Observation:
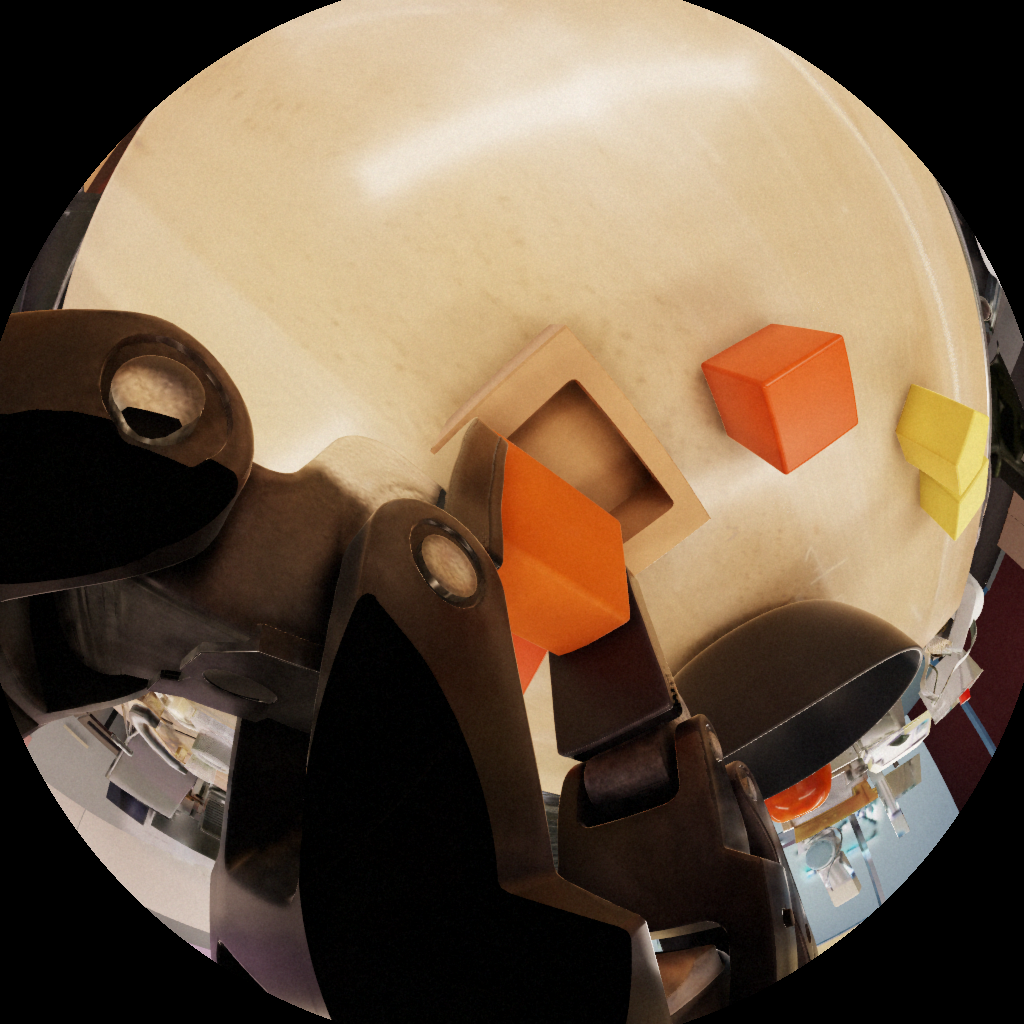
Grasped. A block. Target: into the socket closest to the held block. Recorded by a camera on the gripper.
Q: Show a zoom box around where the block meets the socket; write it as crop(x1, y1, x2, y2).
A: crop(240, 250, 740, 750)
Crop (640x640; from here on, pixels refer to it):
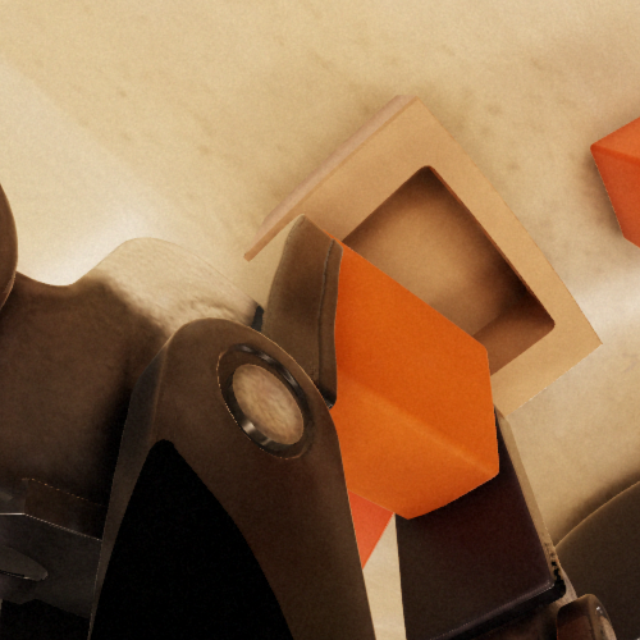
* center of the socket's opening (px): (451, 291)
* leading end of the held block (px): (374, 324)
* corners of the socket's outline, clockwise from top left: (323, 254), (428, 161), (557, 325), (466, 395)
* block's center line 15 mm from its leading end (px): (367, 382)
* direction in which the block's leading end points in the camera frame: [0.12, -0.59, 0.80]
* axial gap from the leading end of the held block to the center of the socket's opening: 4.0 mm
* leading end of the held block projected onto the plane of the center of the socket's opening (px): (372, 314)
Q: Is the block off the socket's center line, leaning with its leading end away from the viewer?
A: no
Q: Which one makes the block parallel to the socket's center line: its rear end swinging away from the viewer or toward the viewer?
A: toward
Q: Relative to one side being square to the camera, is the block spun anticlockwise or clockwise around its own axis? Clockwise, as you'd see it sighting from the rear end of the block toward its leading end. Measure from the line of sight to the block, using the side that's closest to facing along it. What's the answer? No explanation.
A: clockwise
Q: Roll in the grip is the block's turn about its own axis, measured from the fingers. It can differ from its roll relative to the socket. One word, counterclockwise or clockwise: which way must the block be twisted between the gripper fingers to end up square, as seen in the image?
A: clockwise
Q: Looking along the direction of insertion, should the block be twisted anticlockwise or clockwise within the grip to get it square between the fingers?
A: clockwise
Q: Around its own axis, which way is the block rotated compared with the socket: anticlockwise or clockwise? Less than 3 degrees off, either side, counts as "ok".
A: anticlockwise
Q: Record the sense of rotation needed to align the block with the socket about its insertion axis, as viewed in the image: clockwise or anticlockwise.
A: clockwise
